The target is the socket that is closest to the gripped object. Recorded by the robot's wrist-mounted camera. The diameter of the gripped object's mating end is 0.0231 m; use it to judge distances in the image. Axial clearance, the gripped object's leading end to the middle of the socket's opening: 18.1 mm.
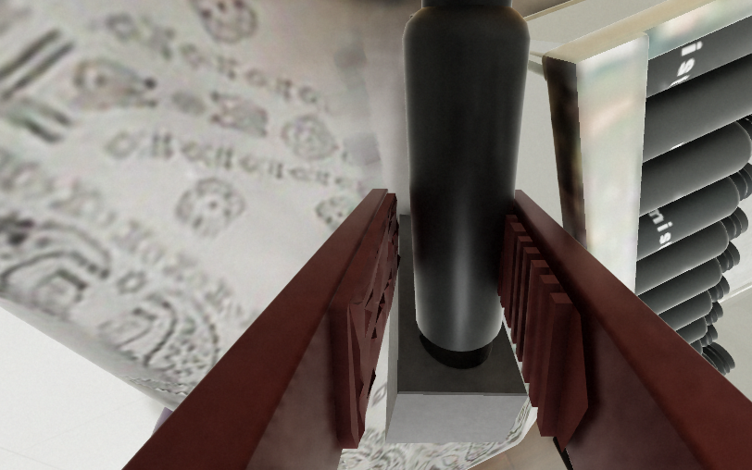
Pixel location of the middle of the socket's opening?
[455, 331]
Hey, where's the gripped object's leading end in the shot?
[458, 316]
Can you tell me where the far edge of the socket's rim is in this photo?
[464, 304]
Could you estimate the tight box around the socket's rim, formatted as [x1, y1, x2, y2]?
[417, 301, 492, 369]
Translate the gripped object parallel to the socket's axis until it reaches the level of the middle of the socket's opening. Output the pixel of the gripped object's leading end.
[444, 359]
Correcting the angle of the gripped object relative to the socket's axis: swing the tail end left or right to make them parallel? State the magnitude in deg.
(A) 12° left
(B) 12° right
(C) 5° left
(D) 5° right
B
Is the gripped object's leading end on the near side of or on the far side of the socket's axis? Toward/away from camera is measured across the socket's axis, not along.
Near side
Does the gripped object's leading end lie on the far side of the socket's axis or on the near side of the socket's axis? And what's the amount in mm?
Near side, 10.8 mm
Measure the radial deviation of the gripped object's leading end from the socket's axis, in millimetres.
10.8 mm
